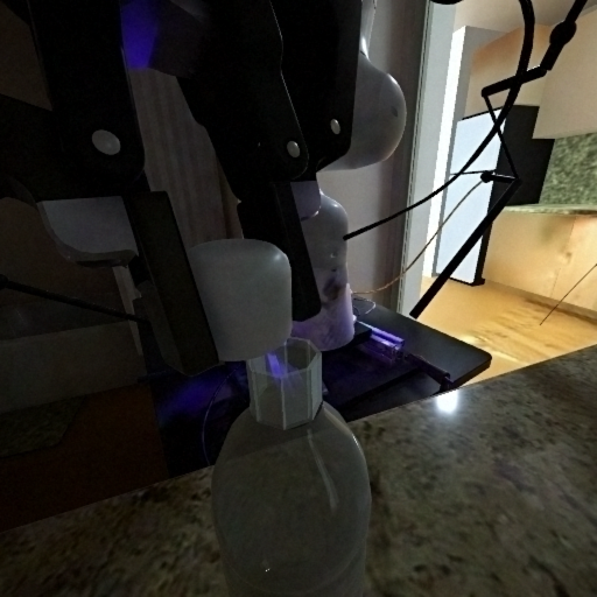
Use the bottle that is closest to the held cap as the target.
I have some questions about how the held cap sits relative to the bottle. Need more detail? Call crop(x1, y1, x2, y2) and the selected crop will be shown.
crop(80, 130, 370, 420)
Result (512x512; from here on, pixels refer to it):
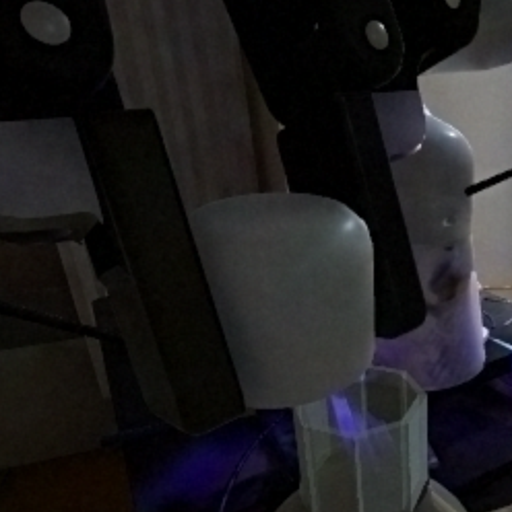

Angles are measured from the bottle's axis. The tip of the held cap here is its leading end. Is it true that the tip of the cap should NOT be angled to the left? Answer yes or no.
yes

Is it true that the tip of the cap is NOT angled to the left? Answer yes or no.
no

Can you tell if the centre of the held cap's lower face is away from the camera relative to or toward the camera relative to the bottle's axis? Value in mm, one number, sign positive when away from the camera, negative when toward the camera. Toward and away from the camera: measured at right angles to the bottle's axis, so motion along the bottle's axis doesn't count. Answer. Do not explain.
-1

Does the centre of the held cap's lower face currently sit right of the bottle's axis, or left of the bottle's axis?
Left

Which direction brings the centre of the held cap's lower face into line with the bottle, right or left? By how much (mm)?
Right, 11 mm

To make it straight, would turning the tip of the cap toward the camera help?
Yes

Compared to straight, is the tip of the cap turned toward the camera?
No

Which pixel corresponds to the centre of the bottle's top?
(358, 395)

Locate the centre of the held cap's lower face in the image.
(284, 350)

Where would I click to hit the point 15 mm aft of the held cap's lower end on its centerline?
(276, 264)

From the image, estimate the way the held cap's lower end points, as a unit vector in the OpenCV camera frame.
[-0.02, 0.88, 0.47]

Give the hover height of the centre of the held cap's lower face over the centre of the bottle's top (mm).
11 mm

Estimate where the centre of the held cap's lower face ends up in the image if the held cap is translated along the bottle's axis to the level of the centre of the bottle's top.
(291, 406)
